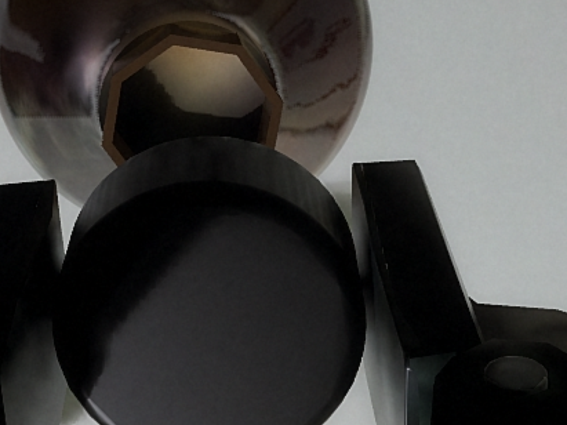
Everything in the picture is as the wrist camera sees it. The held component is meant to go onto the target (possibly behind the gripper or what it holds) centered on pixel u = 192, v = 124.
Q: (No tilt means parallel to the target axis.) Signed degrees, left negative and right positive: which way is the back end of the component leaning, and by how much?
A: -4°
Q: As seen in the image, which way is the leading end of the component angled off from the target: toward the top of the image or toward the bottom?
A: top
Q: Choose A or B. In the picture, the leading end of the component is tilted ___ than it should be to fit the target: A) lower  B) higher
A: B
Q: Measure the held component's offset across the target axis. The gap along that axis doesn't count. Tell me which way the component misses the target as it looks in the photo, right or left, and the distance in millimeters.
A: Right, 0.7 millimeters
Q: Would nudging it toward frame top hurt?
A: No
